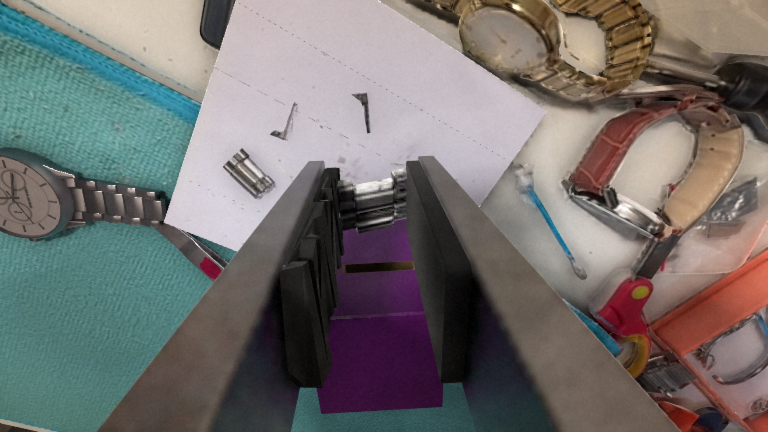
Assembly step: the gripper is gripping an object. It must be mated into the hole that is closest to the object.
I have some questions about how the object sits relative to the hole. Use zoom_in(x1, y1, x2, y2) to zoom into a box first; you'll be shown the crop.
zoom_in(270, 130, 460, 320)
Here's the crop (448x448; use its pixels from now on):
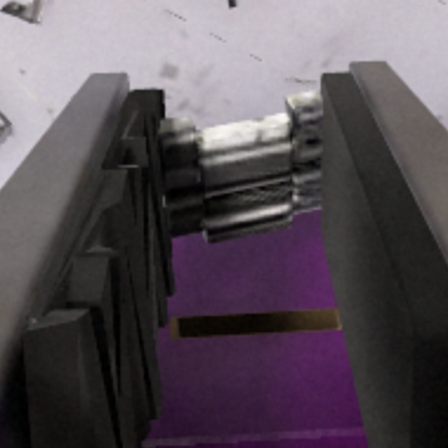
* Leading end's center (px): [247, 232]
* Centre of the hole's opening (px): [256, 323]
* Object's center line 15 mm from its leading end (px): [243, 117]
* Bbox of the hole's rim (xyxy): [175, 308, 339, 338]
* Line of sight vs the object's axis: 49 deg
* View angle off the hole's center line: 57 deg
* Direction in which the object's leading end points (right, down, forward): [0.02, 0.77, 0.63]
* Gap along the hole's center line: 12.1 mm
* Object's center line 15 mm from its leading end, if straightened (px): [239, 101]

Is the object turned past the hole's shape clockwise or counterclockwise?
counterclockwise

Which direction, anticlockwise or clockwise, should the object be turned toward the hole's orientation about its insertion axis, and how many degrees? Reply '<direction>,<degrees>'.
clockwise,16

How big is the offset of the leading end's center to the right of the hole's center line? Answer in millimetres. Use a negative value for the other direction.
-0.3

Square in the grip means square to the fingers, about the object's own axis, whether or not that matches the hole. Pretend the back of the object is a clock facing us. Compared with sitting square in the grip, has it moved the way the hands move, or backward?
It has moved backward, 15°.

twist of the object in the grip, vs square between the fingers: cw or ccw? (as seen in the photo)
ccw

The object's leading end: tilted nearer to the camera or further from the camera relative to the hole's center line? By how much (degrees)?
Further, 14 deg

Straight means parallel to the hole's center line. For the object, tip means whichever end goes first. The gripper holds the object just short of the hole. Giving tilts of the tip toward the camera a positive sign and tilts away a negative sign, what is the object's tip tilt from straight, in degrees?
-14°

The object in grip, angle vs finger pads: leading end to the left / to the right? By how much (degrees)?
0 deg
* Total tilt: 14 deg
